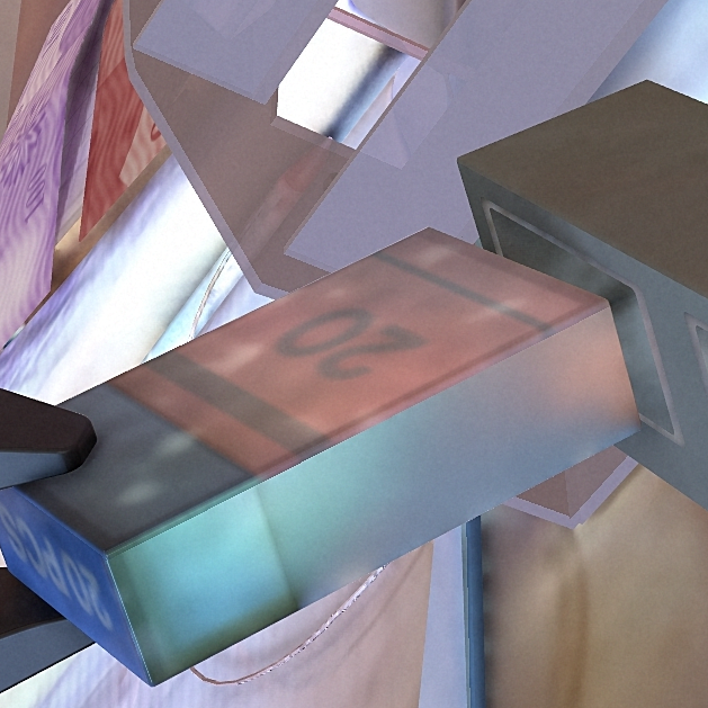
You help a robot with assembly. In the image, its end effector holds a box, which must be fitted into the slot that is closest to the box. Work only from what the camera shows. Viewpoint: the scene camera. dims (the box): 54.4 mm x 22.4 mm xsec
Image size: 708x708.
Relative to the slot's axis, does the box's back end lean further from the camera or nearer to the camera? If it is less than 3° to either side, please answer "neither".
nearer
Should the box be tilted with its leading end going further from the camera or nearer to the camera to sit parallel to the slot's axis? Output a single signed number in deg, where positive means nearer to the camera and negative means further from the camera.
8
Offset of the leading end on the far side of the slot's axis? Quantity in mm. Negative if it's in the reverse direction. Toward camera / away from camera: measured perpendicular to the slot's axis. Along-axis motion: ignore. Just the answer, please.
3.9
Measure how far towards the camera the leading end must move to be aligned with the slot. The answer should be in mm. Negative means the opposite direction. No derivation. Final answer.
3.9
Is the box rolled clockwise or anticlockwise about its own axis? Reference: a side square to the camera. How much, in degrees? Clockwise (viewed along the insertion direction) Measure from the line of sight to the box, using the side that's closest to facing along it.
clockwise, 26°
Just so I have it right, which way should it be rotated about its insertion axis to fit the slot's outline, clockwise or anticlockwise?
Anticlockwise
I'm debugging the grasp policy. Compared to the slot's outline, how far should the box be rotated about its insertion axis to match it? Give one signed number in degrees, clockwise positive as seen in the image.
-2°
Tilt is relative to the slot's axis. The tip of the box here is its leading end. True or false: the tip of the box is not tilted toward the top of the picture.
False
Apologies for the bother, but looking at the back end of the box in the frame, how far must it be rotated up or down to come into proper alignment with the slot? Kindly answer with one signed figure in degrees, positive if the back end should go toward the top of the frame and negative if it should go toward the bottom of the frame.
+3°
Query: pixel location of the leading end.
[531, 323]
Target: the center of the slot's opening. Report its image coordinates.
[577, 316]
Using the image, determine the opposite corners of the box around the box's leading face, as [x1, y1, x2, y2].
[427, 224, 644, 431]
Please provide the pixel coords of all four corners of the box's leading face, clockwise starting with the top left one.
[427, 224], [609, 298], [644, 431], [462, 346]
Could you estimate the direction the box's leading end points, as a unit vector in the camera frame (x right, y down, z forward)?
[0.83, -0.42, 0.36]
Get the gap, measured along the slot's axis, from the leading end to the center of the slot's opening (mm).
6.3 mm
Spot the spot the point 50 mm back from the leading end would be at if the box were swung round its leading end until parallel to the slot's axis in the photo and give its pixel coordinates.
[240, 448]
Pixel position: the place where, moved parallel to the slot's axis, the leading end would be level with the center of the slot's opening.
[566, 308]
